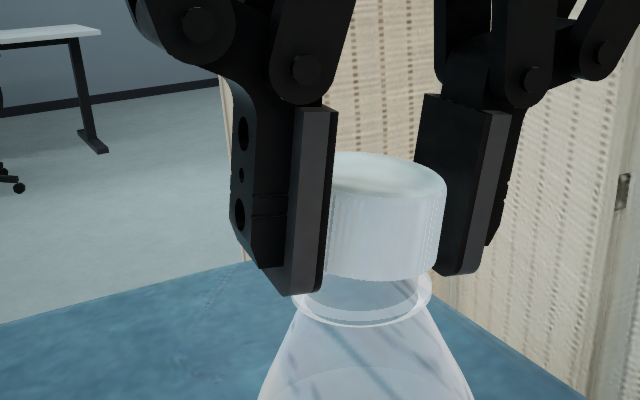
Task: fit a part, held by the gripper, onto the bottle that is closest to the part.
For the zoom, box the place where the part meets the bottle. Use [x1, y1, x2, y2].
[160, 90, 470, 400]
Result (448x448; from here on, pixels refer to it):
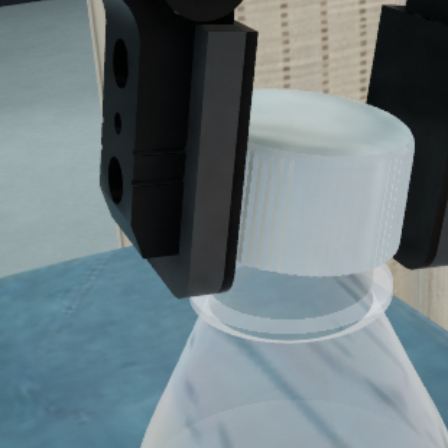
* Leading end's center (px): (291, 227)
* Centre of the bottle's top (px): (289, 276)
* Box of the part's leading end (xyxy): [186, 187, 398, 278]
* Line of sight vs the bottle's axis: 62°
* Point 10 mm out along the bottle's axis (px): (287, 218)
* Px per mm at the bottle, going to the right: 6.4
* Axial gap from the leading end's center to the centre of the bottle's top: 8 mm
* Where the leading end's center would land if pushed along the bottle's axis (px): (293, 275)
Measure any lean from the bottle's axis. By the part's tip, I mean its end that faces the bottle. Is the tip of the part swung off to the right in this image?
No.
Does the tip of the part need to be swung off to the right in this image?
Yes.
